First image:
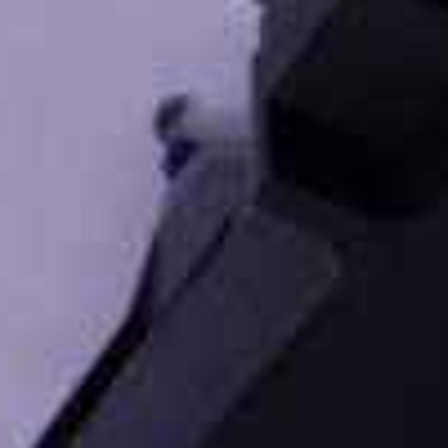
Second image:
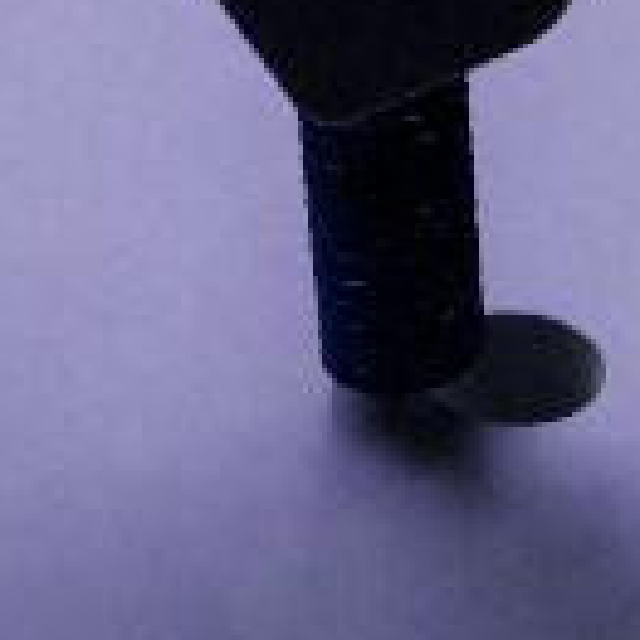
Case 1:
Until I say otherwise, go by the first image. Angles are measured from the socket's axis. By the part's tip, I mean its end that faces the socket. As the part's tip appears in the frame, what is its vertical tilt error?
Tip tilted up
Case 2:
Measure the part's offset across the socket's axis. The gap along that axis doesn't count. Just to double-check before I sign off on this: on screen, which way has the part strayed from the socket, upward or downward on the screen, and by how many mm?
Downward, 6 mm
